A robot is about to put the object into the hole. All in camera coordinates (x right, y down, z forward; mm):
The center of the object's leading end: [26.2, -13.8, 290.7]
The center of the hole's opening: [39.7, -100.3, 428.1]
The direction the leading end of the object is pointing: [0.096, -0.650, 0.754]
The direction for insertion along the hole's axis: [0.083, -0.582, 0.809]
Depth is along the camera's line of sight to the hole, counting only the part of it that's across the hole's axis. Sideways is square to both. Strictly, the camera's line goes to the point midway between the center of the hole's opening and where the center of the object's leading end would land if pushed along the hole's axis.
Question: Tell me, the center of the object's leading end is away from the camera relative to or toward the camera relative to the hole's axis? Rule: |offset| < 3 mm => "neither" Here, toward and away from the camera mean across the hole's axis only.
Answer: Toward
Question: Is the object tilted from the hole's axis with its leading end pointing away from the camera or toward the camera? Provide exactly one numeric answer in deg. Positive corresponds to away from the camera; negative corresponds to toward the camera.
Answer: -5.0
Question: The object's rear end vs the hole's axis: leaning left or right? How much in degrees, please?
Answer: Left, 0.9°
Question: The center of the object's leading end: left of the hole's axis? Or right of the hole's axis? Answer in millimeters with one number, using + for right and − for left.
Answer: 0.4
